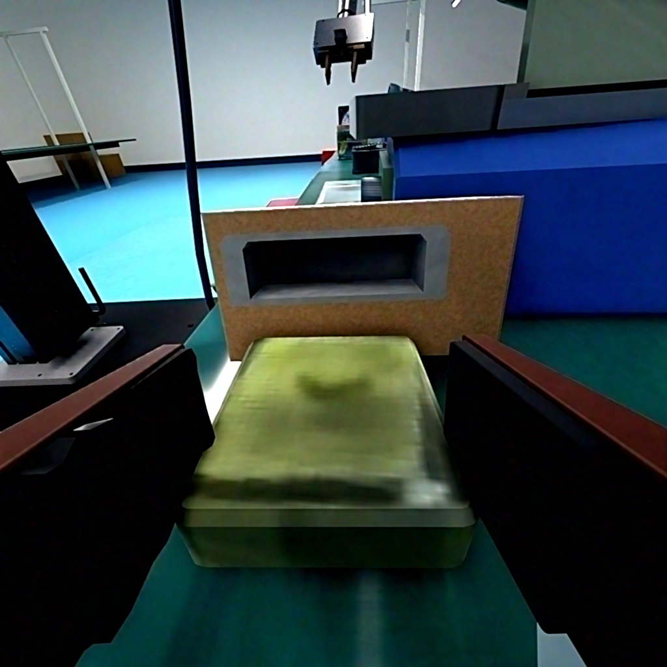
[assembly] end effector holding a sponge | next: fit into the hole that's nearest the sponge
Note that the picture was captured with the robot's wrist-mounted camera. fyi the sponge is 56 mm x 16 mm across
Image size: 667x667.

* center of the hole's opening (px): [334, 268]
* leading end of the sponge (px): [331, 354]
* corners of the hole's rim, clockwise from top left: [241, 242], [427, 233], [423, 292], [250, 299]
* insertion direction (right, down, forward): [0.03, -0.39, 0.92]
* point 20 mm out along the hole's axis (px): [332, 282]
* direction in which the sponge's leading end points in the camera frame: [0.02, -0.49, 0.87]
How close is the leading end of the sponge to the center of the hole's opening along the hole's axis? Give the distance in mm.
Unclear when looking along the axis: roughly 0 to 10 mm. A side view would help.
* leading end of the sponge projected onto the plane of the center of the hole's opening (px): [332, 350]
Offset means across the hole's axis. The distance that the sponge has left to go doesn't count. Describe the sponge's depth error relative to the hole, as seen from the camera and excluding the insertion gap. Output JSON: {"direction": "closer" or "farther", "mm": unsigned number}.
{"direction": "farther", "mm": 30.3}
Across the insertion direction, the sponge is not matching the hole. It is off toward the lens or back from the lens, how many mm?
Back from the lens, 30.3 mm.
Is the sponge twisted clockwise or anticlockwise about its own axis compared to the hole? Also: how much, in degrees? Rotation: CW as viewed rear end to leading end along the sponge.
1° clockwise
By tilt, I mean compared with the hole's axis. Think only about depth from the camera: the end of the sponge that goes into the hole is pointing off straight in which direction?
Toward the camera
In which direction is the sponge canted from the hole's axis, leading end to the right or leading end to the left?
left
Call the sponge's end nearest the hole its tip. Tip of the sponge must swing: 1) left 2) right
2
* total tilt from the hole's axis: 7°
